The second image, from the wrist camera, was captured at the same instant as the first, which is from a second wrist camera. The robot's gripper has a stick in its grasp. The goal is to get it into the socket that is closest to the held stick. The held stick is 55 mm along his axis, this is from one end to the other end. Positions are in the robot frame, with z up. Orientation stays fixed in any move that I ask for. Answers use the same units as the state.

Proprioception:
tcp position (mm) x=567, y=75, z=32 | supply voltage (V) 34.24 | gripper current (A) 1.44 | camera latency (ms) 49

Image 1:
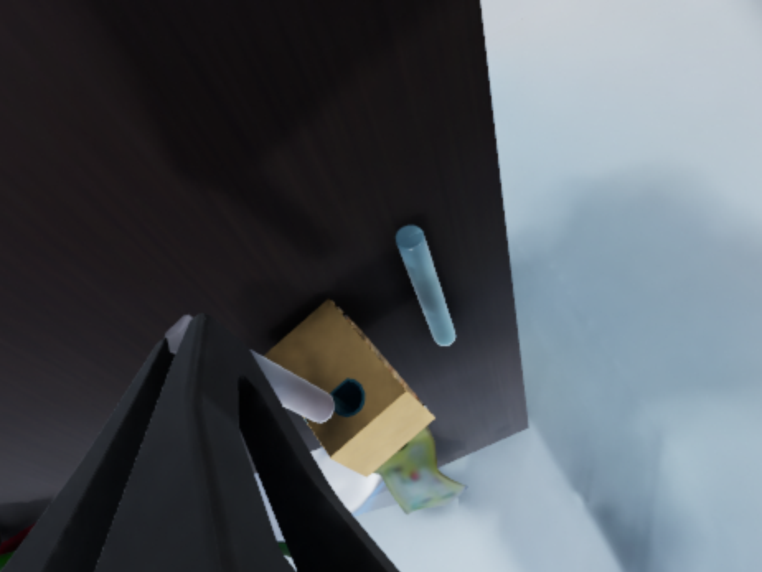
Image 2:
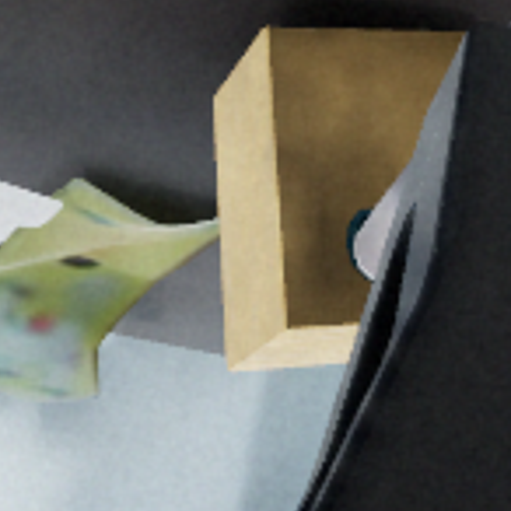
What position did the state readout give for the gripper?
x=567, y=75, z=32
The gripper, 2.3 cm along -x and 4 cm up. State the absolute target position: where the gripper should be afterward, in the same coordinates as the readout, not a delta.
x=544, y=75, z=72
